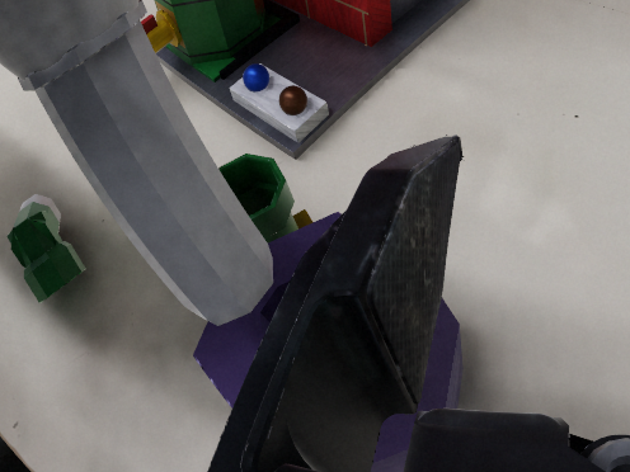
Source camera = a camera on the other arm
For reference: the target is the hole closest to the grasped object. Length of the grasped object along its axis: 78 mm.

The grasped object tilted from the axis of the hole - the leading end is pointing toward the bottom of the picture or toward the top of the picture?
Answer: Down
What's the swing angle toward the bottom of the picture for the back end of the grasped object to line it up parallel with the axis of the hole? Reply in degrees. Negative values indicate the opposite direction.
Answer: 3
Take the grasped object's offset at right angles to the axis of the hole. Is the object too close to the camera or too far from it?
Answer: Too close
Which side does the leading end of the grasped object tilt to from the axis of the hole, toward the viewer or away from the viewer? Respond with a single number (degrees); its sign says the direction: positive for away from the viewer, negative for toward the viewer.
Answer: -4
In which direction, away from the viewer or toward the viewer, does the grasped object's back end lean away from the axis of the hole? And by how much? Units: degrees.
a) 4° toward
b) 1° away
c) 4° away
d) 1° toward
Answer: c
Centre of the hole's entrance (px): (296, 310)
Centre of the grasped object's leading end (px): (235, 287)
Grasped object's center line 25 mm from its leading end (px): (170, 200)
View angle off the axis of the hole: 48°
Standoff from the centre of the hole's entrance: 27.8 mm
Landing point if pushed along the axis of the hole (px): (299, 352)
